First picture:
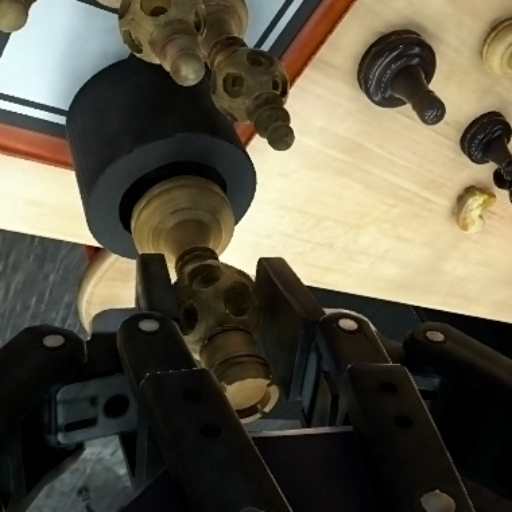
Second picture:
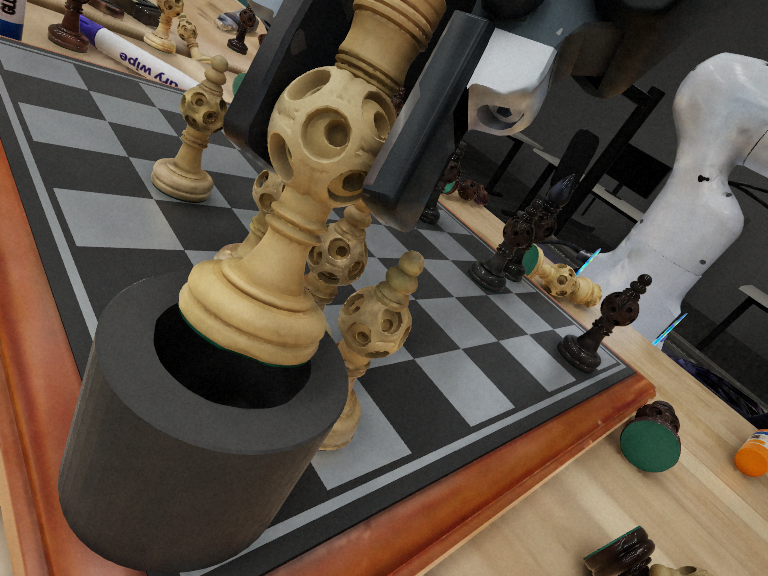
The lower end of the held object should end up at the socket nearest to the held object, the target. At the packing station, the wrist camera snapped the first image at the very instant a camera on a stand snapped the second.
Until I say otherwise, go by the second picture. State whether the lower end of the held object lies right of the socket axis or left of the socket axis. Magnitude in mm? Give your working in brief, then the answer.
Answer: Leading end at [248, 327], socket at [238, 346]
Gap along the axis ≈ 6.1 mm
Pushed straight in, it lands at [239, 347]
Its miss has a component of 1.9 px right
Scale that way ≈ 4.56 px/mm
Offset = 1.9 / 4.56 = 0.4 mm
Final answer: Right, 0.4 mm
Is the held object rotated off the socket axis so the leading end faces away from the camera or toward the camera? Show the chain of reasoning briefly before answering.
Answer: If it were straight, the held object would be seen about 52° from end-on
It's seen about 66° from end-on
Its rear end leans 66 - 52 = 14° away from the camera, so its leading end points toward the camera
Final answer: Toward
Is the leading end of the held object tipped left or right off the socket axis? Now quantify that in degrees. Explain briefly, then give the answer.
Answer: Leading end at [248, 327]
50 mm back along its center line: [350, 113]
If it were straight, that would be at [345, 116]
The difference has a component of 4.1 px right
At about 5.57 px/mm, that's 4.1 / 5.57 = 0.7 mm
Its rear end leans asin(0.7 / 50) = 1° that way, so its leading end points left
Final answer: Left, 1°
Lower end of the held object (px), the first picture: [180, 217]
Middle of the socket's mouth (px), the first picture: [173, 203]
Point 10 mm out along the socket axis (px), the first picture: [182, 226]
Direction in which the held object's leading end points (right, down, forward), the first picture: [-0.15, -0.59, 0.79]
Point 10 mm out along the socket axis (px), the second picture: [253, 313]
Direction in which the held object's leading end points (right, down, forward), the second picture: [-0.46, 0.86, 0.22]
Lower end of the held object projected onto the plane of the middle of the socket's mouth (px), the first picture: [175, 203]
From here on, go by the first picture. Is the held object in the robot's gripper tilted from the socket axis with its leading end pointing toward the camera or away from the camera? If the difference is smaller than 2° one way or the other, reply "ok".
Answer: Away
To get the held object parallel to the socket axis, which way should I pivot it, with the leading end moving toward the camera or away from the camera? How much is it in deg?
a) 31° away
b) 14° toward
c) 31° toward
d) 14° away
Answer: b
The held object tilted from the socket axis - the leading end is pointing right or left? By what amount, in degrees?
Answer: 0°
